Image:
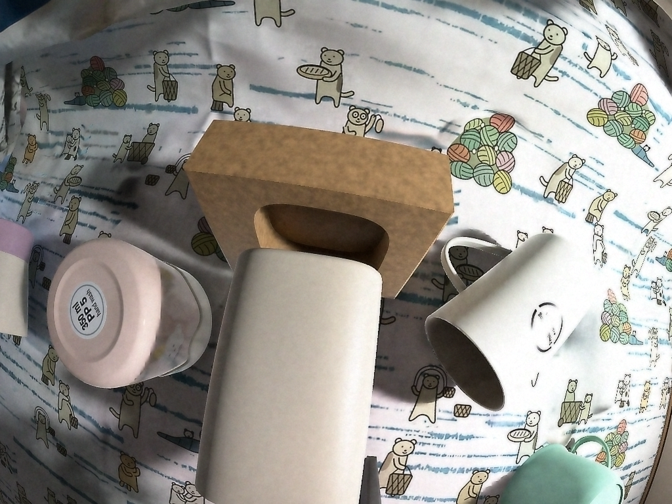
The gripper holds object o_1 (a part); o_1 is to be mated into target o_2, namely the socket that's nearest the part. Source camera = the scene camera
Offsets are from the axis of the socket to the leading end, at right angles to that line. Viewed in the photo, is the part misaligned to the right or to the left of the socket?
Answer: Left
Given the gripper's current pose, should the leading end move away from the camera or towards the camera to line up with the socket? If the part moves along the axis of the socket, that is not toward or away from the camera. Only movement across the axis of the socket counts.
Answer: Away
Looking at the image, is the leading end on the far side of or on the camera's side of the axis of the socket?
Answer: Camera's side
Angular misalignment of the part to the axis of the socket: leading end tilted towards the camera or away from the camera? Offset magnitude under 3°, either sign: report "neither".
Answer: Towards
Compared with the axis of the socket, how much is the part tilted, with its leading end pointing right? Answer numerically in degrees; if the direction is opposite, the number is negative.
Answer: -3
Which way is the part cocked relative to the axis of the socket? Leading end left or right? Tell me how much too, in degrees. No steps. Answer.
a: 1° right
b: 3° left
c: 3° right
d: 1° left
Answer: b
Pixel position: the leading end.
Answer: [310, 275]
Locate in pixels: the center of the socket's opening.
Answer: [319, 248]
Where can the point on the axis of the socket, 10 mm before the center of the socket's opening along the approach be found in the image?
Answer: [316, 264]
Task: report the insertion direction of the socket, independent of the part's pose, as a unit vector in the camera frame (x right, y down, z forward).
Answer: [0.16, -0.86, 0.48]
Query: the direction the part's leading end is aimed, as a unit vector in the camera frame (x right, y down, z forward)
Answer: [0.13, -0.92, 0.37]
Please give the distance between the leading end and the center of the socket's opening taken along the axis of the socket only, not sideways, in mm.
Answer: 17.9 mm
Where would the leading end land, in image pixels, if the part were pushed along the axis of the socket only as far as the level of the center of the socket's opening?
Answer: [317, 244]
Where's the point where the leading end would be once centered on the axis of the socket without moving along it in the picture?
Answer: [313, 278]
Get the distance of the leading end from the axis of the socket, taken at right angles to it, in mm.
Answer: 3.9 mm
